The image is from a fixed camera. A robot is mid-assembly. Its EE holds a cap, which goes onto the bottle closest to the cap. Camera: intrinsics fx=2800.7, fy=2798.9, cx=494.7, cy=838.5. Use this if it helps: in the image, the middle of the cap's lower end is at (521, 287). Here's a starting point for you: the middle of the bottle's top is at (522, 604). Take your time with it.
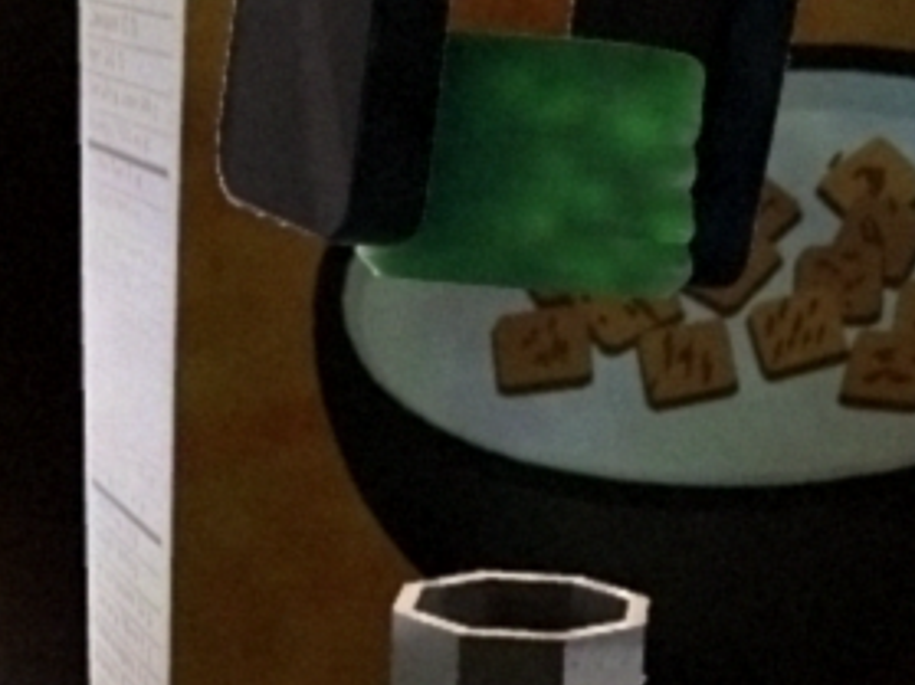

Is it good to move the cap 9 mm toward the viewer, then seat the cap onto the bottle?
Not yet. Swing the cap's top 2.4° to the left and 7.0° toward the viewer, pivoting on its bottom. Then make that move, and push it straight on.
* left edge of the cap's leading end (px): (357, 274)
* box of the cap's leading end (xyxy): [357, 274, 684, 300]
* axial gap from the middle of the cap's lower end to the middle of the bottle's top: 23 mm
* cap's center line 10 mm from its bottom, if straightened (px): (526, 155)
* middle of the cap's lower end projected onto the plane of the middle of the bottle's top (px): (510, 576)
